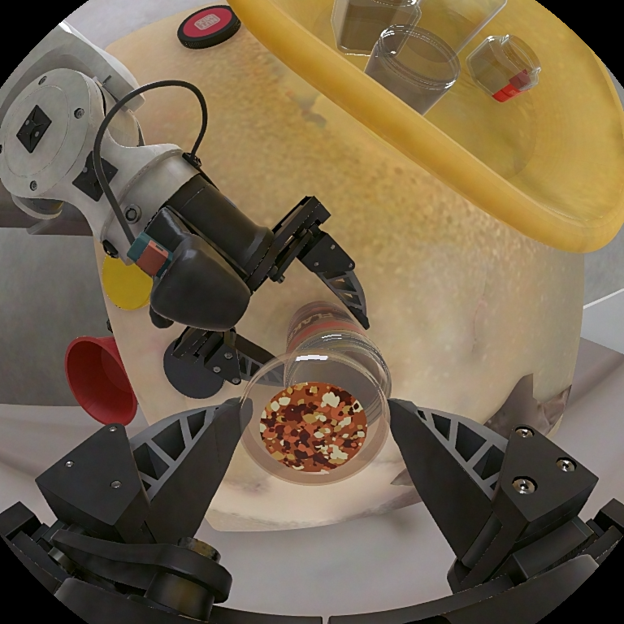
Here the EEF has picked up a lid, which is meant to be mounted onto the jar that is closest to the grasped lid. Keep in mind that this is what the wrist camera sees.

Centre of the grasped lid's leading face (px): [313, 417]
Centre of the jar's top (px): [341, 397]
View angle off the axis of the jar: 32°
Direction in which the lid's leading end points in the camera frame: [0.00, -0.09, 1.00]
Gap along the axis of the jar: 0.0249 m
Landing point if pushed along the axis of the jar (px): [310, 391]
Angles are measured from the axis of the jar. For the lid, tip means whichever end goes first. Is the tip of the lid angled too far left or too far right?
Too far right
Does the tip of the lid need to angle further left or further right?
Further left
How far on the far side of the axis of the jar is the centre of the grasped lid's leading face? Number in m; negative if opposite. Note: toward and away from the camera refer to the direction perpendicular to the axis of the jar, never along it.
-0.0079
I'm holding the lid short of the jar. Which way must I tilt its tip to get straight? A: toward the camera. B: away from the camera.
A
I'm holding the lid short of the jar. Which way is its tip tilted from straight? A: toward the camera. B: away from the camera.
B
